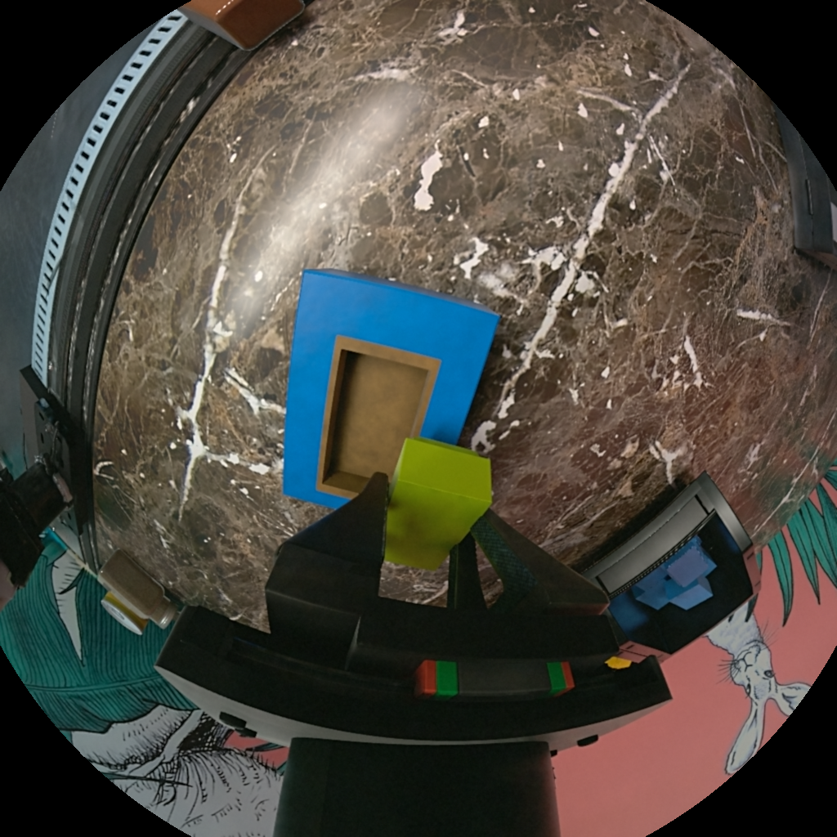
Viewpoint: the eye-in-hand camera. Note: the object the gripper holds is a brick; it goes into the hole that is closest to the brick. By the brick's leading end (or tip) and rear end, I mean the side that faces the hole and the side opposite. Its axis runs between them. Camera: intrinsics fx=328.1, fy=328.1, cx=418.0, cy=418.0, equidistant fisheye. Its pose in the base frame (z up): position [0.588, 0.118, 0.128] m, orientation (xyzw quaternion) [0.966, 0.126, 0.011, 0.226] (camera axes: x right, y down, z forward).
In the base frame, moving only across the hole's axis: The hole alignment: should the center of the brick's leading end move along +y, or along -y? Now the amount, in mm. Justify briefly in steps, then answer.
Move right ≈ -27.8 mm, along [1.00, 0.08, 0.00]
Move farther from the camera ≈ -15.8 mm, along [0.08, -1.00, 0.00]
y: -27.8 × 0.08 + -15.8 × -1.0 = 13.6 mm
=> +y, 13.6 mm

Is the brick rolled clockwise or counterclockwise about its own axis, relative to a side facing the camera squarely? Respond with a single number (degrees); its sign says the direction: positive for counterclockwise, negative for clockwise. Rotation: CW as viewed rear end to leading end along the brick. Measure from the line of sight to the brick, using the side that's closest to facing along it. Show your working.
Across its leading end, its midline runs from (396, 480) to (455, 494)
Square to the camera, that would run from (395, 484) to (457, 491)
So it's rolled about 12° clockwise
=> -12

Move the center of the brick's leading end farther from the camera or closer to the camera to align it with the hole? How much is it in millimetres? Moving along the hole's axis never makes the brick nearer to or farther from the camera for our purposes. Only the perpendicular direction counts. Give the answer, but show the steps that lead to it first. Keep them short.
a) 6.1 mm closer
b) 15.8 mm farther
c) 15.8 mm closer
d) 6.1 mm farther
Leading end at (426, 487), hole at (369, 433)
Gap along the axis ≈ 10.4 mm
Pushed straight in, it lands at (426, 473)
Its miss has a component of 30.2 px farther from the camera
Scale that way ≈ 1.91 px/mm
Offset = 30.2 / 1.91 = 15.8 mm
=> c

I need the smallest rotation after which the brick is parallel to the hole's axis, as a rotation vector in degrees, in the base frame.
[-16, 1, 0]

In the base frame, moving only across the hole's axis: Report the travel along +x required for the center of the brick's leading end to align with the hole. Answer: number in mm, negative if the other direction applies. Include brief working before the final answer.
Move right ≈ -27.8 mm, along [1.00, 0.08, 0.00]
Move farther from the camera ≈ -15.8 mm, along [0.08, -1.00, 0.00]
x: -27.8 × 1.0 + -15.8 × 0.08 = -29.1 mm
=> -29.1

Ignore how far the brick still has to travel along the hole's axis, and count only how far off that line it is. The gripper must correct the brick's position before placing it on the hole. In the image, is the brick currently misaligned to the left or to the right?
To the right

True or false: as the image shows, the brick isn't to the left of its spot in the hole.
True

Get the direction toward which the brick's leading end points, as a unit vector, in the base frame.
[0.01, 0.27, -0.96]

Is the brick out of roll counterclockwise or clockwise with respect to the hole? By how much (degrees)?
clockwise, 2°

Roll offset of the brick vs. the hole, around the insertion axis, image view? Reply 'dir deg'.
cw 2

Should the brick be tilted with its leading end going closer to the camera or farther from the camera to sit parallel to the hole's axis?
farther
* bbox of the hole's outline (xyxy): [321, 348, 431, 501]
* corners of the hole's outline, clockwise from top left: (340, 348), (431, 370), (394, 501), (321, 483)
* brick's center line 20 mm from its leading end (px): (421, 528)
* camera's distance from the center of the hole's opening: 14.1 cm
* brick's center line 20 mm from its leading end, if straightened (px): (425, 520)
